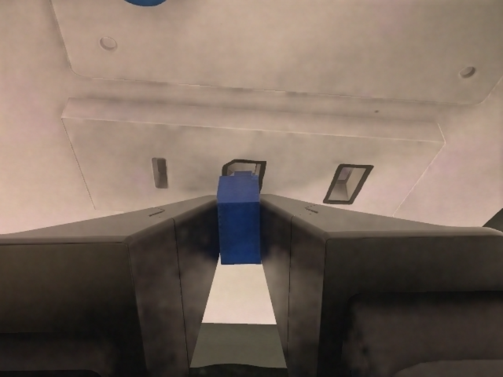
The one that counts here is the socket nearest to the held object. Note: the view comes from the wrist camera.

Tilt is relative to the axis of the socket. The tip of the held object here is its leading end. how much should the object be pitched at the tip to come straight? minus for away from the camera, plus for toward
+28°
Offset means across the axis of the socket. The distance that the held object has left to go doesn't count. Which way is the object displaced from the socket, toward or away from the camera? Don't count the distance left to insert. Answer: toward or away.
away
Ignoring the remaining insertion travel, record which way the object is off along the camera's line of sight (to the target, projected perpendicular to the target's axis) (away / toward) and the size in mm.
Away, 1.7 mm
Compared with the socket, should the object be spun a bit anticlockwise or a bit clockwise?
clockwise
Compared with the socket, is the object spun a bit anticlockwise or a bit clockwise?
anticlockwise
